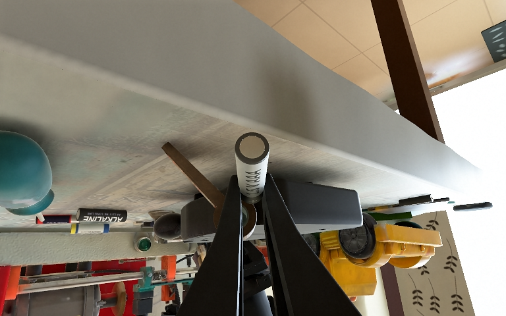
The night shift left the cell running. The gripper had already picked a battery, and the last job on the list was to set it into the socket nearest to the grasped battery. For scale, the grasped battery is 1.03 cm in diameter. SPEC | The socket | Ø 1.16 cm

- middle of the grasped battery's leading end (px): (251, 193)
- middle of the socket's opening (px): (235, 216)
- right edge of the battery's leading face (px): (263, 193)
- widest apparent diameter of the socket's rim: 24 px
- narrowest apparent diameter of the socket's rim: 24 px
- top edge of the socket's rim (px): (235, 204)
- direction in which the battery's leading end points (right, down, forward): [-0.01, 0.42, 0.91]
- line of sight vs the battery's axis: 18 degrees

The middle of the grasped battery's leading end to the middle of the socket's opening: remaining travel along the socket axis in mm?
Unclear from nearly end-on: roughly 17 to 32 mm. A look from the side would help.
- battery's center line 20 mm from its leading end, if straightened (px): (252, 182)
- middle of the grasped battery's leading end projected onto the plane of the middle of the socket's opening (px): (250, 201)

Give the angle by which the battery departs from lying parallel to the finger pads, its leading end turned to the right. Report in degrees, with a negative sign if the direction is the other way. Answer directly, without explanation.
0

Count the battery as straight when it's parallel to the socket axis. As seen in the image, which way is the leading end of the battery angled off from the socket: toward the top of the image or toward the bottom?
bottom

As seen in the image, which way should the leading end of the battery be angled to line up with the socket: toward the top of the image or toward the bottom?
top

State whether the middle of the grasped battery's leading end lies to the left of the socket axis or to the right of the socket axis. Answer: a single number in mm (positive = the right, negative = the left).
7.6

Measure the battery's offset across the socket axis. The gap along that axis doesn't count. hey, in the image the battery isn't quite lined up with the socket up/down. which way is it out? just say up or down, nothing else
up

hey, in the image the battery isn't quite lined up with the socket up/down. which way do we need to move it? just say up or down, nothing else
down

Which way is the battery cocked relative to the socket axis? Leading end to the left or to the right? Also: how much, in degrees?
1 degree right

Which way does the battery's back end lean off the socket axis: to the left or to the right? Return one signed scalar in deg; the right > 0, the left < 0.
-1
